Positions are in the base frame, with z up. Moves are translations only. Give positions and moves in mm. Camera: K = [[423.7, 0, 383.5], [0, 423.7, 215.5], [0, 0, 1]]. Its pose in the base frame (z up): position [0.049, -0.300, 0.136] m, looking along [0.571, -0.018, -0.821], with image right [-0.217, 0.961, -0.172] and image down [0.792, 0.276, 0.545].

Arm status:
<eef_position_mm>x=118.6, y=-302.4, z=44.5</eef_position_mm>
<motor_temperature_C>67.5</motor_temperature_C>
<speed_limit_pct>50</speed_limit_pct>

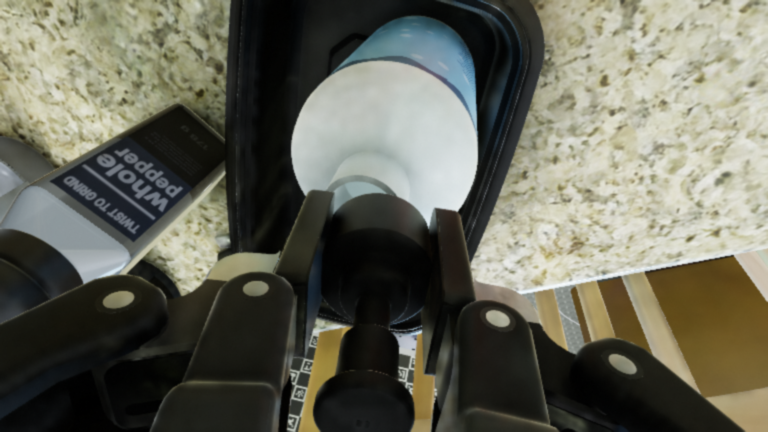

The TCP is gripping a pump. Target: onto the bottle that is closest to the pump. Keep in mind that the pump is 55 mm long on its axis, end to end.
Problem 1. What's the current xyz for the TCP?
x=118.6, y=-302.4, z=44.5
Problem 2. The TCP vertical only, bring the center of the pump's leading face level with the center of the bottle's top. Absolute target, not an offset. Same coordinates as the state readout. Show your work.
Now at x=118.6, y=-302.4, z=44.5
Move by x=0.0, y=0.0, z=-8.8
x: 118.6 + 0.0 = 118.6
y: -302.4 + 0.0 = -302.4
z: 44.5 - 8.8 = 35.7
Answer: x=118.6, y=-302.4, z=35.7
